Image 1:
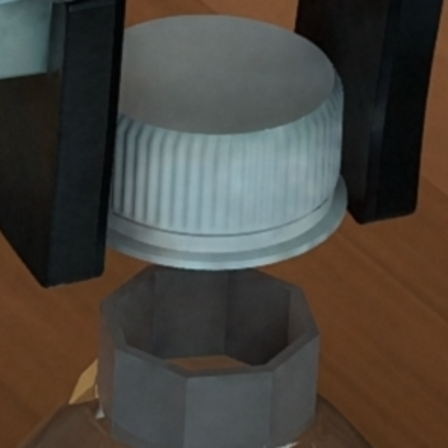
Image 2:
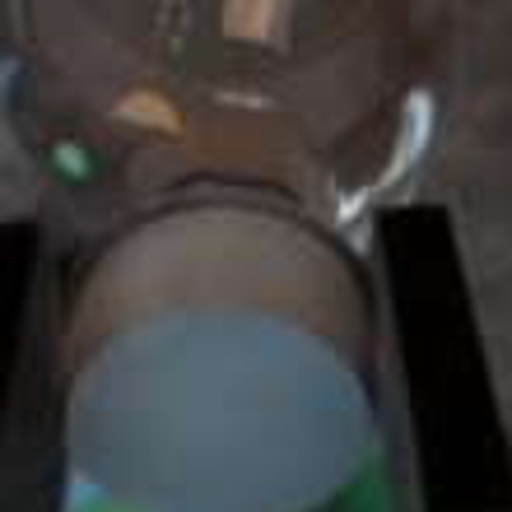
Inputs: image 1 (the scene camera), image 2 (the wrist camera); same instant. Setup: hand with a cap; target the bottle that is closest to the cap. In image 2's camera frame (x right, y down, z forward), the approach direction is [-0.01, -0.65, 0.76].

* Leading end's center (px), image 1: (206, 199)
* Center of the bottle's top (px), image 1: (209, 317)
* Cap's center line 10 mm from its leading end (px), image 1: (209, 118)
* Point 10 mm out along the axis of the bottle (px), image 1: (213, 240)
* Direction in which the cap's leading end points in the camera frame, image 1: [-0.03, 0.88, 0.48]
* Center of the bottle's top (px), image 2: (222, 263)
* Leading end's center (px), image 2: (221, 319)
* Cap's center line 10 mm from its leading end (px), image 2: (219, 388)
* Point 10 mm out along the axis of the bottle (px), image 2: (220, 323)
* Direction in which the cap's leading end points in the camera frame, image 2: [0.00, -0.63, 0.78]
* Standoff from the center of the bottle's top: 13.3 mm
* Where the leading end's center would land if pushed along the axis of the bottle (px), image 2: (224, 239)
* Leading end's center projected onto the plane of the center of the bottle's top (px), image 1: (201, 302)
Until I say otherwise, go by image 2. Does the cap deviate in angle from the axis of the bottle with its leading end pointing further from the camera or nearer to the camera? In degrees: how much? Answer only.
1° further
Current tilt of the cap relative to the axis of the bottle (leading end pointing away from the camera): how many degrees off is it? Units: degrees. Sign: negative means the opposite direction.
1
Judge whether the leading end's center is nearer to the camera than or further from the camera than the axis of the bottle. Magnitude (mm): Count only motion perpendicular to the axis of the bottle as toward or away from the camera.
3.2 mm nearer
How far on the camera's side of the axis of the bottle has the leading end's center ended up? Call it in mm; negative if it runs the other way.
3.2
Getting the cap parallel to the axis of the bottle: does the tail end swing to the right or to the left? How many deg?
0°
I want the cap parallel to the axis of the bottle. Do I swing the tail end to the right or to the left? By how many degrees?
0°
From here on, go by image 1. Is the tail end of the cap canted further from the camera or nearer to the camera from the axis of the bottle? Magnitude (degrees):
1° further
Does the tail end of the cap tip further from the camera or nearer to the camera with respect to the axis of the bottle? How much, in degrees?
1° further
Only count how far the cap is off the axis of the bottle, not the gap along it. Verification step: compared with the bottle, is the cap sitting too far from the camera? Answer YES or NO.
YES
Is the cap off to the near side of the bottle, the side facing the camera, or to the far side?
far
